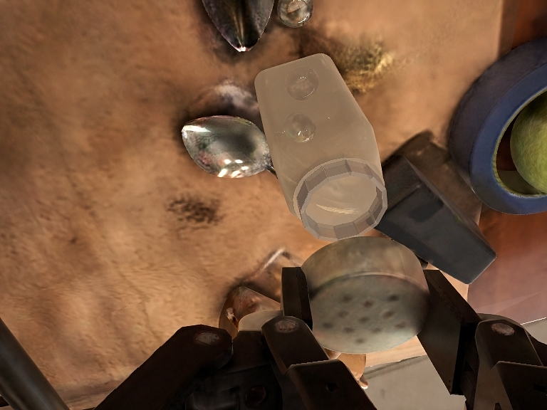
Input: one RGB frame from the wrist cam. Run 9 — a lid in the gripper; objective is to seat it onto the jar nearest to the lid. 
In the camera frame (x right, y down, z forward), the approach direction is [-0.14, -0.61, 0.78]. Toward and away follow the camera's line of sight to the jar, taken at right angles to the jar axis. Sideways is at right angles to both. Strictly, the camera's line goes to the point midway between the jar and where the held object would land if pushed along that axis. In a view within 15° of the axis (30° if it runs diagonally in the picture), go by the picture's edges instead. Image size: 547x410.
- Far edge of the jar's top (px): (356, 239)
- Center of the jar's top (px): (344, 209)
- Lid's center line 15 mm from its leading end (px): (364, 315)
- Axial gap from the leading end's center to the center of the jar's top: 40.4 mm
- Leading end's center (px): (357, 279)
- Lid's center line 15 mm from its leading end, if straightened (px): (371, 314)
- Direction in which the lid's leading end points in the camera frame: [-0.01, -0.63, 0.78]
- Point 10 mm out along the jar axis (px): (351, 225)
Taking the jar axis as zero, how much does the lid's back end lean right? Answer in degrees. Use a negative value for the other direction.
-7
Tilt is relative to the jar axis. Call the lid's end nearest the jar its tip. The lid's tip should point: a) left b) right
a
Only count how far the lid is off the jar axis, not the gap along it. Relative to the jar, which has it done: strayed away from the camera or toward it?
toward
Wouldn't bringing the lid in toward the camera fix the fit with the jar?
No
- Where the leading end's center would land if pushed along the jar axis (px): (329, 204)
